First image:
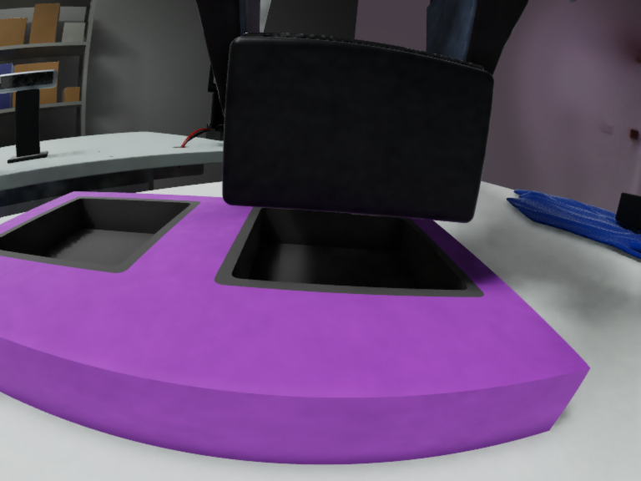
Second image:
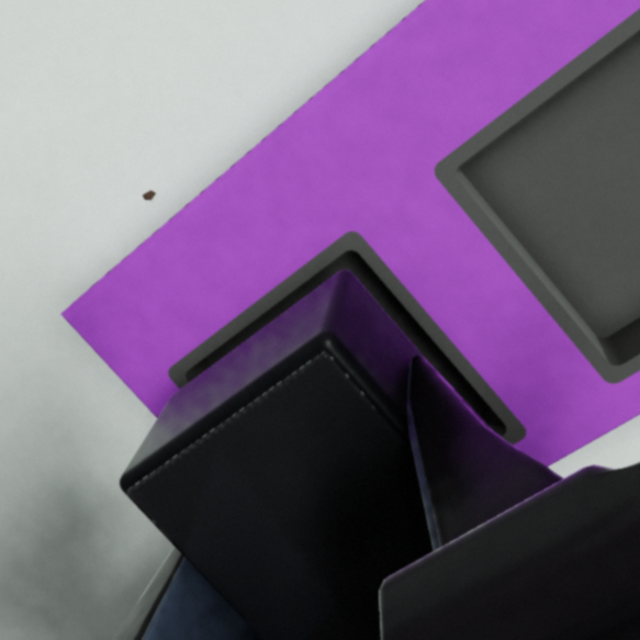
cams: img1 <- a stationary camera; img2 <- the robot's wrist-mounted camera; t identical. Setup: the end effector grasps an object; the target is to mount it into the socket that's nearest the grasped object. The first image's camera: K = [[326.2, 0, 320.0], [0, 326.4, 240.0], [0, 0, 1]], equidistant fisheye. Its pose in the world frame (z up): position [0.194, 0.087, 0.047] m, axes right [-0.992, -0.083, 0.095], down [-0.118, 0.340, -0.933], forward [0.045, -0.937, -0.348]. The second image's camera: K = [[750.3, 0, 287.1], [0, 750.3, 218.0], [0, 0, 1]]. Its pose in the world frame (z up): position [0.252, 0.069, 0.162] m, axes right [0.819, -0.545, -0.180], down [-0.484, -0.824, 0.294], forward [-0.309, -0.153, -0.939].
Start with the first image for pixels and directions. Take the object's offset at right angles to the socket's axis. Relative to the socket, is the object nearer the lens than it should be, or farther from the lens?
Nearer

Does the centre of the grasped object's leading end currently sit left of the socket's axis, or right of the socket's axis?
left

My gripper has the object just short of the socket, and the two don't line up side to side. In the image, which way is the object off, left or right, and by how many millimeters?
Left, 2.2 mm
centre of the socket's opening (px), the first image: [343, 239]
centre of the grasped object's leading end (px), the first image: [341, 187]
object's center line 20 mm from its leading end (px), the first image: [349, 107]
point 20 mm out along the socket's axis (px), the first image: [352, 165]
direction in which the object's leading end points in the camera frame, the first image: [-0.09, 0.93, 0.35]
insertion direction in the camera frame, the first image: [-0.10, 0.93, 0.35]
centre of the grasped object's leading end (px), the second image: [334, 424]
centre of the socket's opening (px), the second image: [340, 402]
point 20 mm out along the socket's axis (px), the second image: [329, 456]
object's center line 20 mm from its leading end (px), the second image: [321, 487]
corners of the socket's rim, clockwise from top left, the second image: [181, 375], [352, 246], [510, 431], [330, 538]
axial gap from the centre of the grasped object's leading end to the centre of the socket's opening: 14.4 mm
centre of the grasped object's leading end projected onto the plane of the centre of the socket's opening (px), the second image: [342, 388]
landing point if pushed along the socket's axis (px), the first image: [334, 242]

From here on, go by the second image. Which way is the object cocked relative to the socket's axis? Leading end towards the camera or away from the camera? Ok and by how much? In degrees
0 degrees
